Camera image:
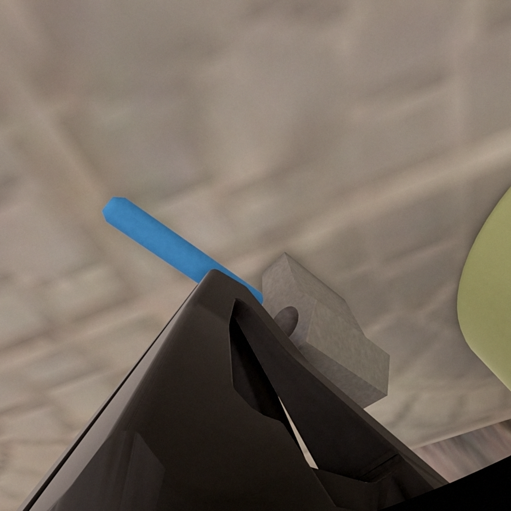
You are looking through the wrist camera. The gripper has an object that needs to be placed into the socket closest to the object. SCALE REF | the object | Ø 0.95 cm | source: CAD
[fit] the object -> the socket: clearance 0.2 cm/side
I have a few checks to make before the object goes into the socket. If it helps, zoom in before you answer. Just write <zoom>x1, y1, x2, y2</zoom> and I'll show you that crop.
<zoom>140, 220, 340, 420</zoom>
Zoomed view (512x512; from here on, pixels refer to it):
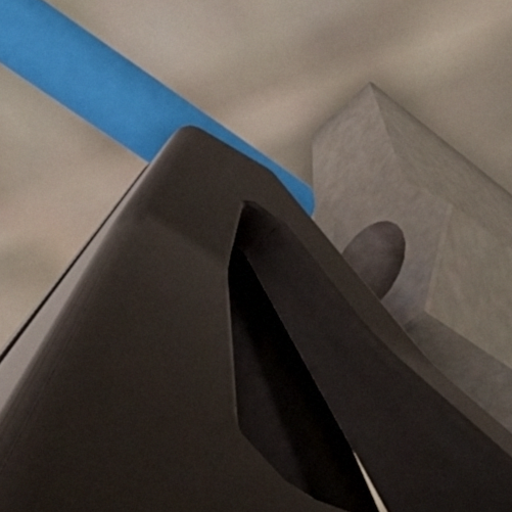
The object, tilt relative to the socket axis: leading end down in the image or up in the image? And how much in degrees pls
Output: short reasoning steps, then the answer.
Leading end at (294, 218)
30 mm back along its center line: (114, 95)
If it were straight, that would be at (113, 97)
The difference has a component of 3.0 px up in the image
At about 8.29 px/mm, that's 3.0 / 8.29 = 0.4 mm
Its back end leans asin(0.4 / 30) = 1° that way, so its leading end points down in the image
Final answer: 1 degree down
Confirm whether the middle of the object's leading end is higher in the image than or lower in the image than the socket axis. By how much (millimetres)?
0.0 mm
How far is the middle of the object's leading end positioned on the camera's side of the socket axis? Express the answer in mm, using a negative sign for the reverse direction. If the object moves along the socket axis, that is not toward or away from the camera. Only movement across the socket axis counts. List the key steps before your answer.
Leading end at (294, 218), socket at (366, 266)
Gap along the axis ≈ 8.4 mm
Pushed straight in, it lands at (338, 247)
Its miss has a component of 34.5 px away from the camera
Scale that way ≈ 4.1 px/mm
Offset = 34.5 / 4.1 = 8.4 mm
Final answer: -8.4
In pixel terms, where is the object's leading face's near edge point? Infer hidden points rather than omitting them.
(308, 228)
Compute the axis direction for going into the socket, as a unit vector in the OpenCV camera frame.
[0.73, 0.55, 0.39]
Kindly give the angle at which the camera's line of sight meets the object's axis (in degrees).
62
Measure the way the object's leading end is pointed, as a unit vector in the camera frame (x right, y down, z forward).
[0.73, 0.56, 0.39]
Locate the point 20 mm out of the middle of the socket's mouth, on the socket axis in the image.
(251, 189)
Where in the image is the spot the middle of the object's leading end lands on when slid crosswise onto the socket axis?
(320, 236)
